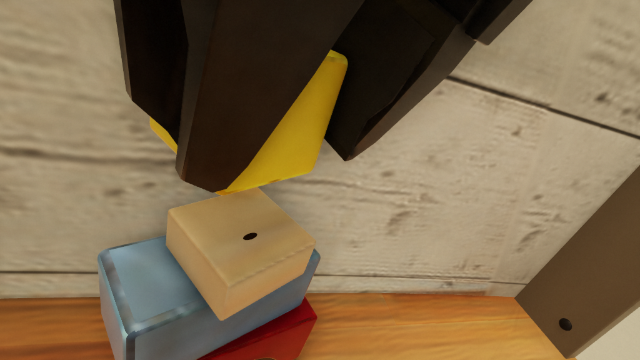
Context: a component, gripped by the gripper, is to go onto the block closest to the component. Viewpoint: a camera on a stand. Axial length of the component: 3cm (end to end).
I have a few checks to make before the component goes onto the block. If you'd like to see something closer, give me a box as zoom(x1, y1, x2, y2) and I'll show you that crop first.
zoom(70, 10, 420, 360)
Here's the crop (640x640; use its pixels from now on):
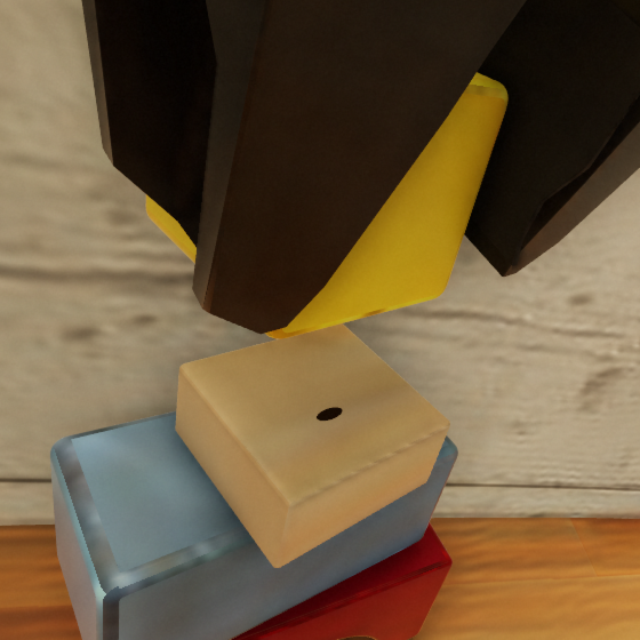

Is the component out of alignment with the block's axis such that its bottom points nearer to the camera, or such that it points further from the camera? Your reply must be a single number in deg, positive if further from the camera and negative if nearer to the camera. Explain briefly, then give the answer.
Bottom at (300, 262)
10 mm back along its center line: (314, 194)
If it were straight, that would be at (313, 195)
The difference has a component of 0.5 px further from the camera
At about 3.02 px/mm, that's 0.5 / 3.02 = 0.2 mm
Its top leans asin(0.2 / 10) = 1° that way, so its bottom points nearer to the camera
Answer: -1

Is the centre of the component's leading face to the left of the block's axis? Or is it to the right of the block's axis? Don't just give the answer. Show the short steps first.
Bottom at (300, 262), block at (321, 393)
Gap along the axis ≈ 19.8 mm
Pushed straight on, it lands at (279, 374)
Its miss has a component of 45.5 px to the left
Scale that way ≈ 6.78 px/mm
Offset = 45.5 / 6.78 = 6.7 mm
Answer: Left

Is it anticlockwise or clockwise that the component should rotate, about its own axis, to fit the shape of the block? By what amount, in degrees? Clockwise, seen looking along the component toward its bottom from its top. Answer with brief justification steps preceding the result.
Across its bottom, its midline runs from (199, 278) to (378, 250)
Matched to the block, that would run from (198, 277) to (379, 251)
So it's rolled about 1° anticlockwise
Answer: 1° clockwise

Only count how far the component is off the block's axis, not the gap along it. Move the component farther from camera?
No

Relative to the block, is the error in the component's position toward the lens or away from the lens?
Away from the lens

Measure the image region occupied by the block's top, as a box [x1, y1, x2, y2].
[176, 319, 455, 506]

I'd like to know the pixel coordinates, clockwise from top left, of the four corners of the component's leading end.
(142, 221), (321, 208), (445, 300), (268, 348)

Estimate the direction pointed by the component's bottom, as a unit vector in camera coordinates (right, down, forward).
[-0.30, 0.83, 0.48]

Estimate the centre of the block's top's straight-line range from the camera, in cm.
9.0 cm
